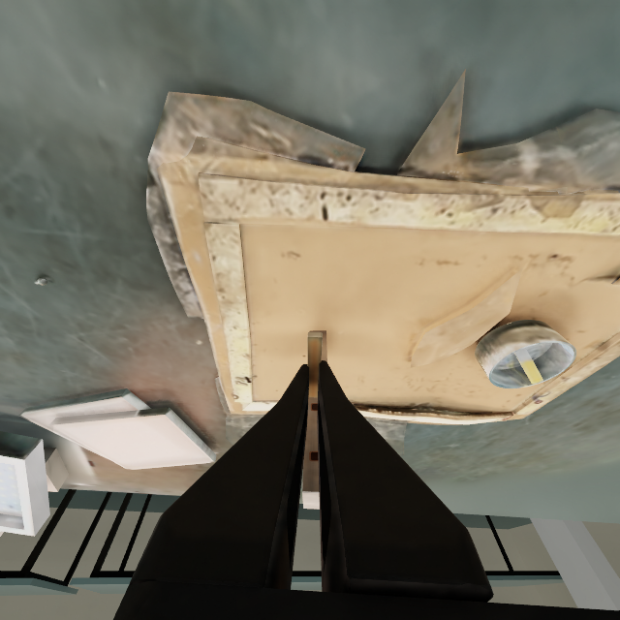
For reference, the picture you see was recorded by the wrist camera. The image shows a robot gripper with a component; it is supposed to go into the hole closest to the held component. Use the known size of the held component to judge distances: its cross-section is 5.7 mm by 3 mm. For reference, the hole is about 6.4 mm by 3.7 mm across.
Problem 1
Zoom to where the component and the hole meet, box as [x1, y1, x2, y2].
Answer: [260, 370, 360, 470]
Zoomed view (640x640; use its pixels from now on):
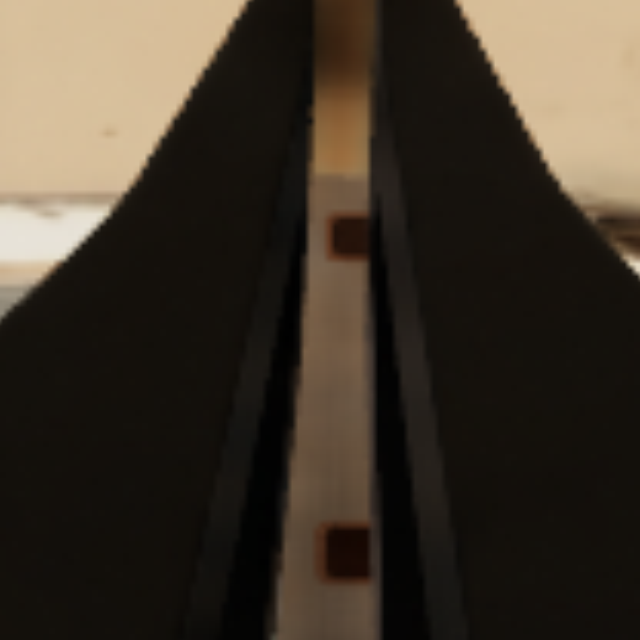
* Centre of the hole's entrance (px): (368, 237)
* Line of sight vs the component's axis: 30°
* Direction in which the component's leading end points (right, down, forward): [-0.01, 0.75, 0.66]
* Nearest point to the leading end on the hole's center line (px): (373, 109)
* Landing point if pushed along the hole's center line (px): (339, 288)
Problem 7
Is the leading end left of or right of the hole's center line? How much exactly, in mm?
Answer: Left, 2.5 mm
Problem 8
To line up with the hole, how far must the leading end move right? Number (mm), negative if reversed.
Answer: 2.5
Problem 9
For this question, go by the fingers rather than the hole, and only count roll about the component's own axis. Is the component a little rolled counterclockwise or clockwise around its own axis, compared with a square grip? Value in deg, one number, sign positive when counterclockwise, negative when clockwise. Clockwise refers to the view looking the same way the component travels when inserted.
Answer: 1
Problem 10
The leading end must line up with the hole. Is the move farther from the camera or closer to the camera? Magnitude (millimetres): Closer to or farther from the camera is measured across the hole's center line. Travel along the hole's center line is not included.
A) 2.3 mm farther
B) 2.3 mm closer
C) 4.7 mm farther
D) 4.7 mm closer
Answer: C
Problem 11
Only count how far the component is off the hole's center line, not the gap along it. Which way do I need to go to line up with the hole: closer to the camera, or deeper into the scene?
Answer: Deeper into the scene.
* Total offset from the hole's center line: 5.3 mm
